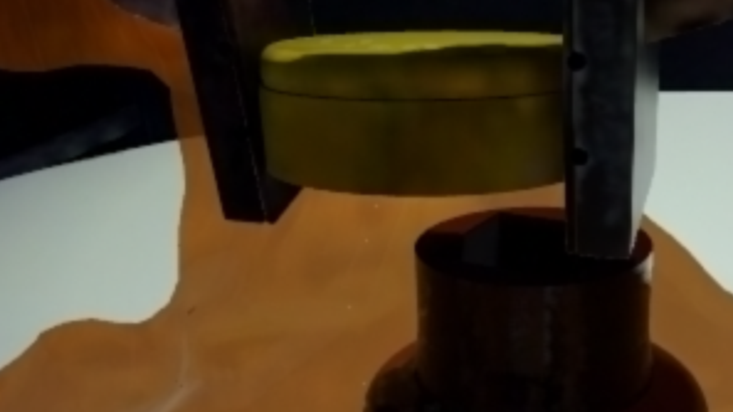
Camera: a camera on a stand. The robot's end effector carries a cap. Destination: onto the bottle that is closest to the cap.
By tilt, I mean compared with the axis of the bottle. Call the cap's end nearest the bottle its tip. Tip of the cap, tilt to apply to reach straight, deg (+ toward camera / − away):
-5°
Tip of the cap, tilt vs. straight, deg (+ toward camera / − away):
5°
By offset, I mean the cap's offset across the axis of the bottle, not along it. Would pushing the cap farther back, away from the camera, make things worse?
No
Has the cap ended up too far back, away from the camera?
No
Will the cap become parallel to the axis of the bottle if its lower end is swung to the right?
Yes
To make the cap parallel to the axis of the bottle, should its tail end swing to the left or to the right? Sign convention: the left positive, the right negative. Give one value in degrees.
+2
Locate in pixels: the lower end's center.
[426, 162]
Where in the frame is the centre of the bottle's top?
[532, 242]
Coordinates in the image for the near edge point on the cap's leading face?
[417, 196]
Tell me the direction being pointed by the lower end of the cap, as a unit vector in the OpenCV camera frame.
[0.02, 0.95, 0.31]
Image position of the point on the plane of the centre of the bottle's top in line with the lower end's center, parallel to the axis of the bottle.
[429, 273]
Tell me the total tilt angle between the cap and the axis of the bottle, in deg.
5
